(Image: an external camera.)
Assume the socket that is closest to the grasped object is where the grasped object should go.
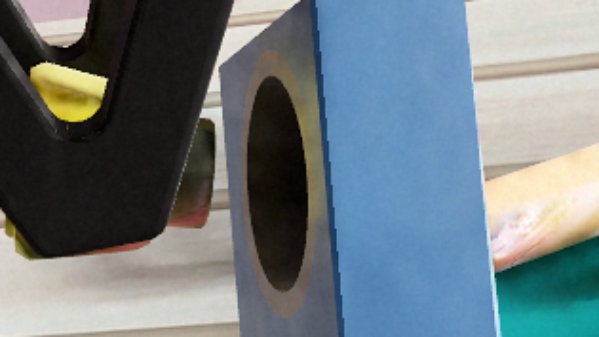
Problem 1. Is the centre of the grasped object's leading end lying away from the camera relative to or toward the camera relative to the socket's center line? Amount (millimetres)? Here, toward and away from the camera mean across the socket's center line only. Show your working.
Leading end at [209, 174], socket at [274, 185]
Gap along the axis ≈ 8.5 mm
Pushed straight in, it lands at [276, 170]
Its miss has a component of 2.9 px toward the camera
Scale that way ≈ 2.19 px/mm
Offset = 2.9 / 2.19 = 1.3 mm
So: toward, 1.3 mm
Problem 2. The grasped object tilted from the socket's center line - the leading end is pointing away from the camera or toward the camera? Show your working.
If it were straight, the grasped object would be seen about 77° from end-on
It's seen about 84° from end-on
Its tail end leans 84 - 77 = 7° away from the camera, so its leading end points toward the camera
So: toward
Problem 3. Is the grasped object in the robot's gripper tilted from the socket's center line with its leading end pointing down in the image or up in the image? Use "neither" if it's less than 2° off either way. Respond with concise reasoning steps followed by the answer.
Leading end at [209, 174]
10 mm back along its center line: [125, 169]
If it were straight, that would be at [126, 179]
The difference has a component of 10.6 px up in the image
At about 8.48 px/mm, that's 10.6 / 8.48 = 1.2 mm
Its tail end leans asin(1.2 / 10) = 7° that way, so its leading end points down in the image
So: down
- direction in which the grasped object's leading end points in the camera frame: [0.98, 0.06, 0.17]
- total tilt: 10°
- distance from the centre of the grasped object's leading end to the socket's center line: 2.2 mm
